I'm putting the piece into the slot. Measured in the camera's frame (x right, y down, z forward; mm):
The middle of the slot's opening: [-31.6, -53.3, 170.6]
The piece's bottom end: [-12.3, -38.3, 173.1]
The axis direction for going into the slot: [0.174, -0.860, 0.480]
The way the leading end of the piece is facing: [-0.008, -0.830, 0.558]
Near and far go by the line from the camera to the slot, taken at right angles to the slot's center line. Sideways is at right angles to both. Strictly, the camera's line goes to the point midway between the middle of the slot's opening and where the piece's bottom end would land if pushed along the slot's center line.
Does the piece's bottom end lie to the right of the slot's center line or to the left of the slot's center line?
right
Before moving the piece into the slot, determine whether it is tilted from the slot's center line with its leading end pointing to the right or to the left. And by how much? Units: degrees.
8 degrees left
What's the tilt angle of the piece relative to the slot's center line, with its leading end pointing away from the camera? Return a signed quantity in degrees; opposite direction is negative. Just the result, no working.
+8
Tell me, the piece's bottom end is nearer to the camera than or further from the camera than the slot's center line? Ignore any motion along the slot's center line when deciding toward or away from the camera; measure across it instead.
further
